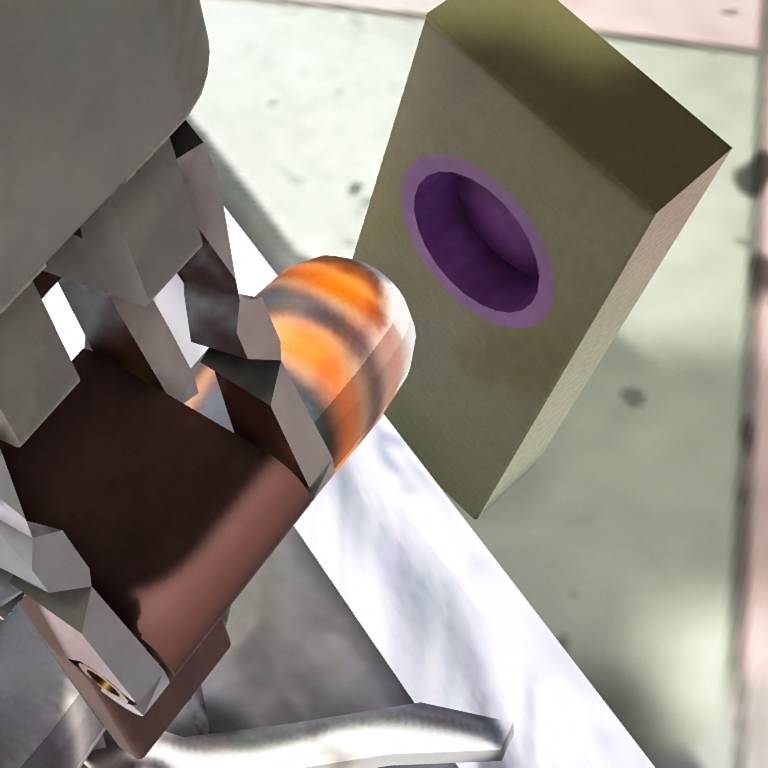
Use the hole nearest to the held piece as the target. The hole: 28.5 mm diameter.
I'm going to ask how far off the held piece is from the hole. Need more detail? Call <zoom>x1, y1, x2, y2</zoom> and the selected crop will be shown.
<zoom>220, 10, 610, 400</zoom>
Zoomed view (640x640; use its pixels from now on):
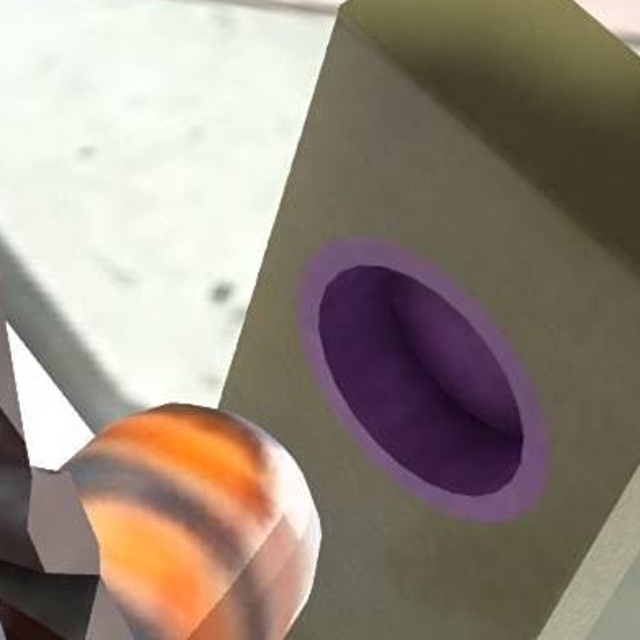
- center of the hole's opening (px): (418, 383)
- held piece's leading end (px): (256, 454)
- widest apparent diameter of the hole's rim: 271 px
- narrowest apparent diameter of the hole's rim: 149 px
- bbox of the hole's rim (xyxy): [318, 264, 523, 496]
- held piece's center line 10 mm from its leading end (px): (197, 524)
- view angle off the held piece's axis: 63.2 degrees
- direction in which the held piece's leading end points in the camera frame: [0.57, -0.71, 0.41]
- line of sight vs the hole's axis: 56.8 degrees
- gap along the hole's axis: 24 mm
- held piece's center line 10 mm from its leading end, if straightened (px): (185, 509)
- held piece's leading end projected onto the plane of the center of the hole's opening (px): (417, 327)
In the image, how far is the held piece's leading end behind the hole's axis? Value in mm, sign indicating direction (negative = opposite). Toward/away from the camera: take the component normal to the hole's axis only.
-6
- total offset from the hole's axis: 8 mm
